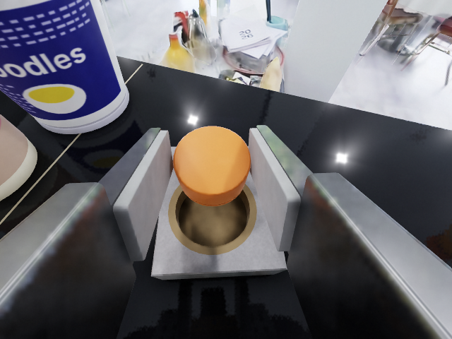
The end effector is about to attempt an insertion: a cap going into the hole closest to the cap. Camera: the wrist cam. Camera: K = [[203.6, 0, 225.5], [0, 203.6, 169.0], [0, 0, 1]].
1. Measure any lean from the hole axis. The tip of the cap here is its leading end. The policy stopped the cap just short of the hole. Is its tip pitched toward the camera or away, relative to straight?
Its tip is pitched away from the camera.
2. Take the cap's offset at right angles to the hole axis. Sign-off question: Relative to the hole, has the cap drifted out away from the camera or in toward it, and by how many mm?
Out away from the camera, 12.7 mm
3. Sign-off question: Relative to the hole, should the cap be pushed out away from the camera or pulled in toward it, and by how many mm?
In toward the camera, 12.7 mm
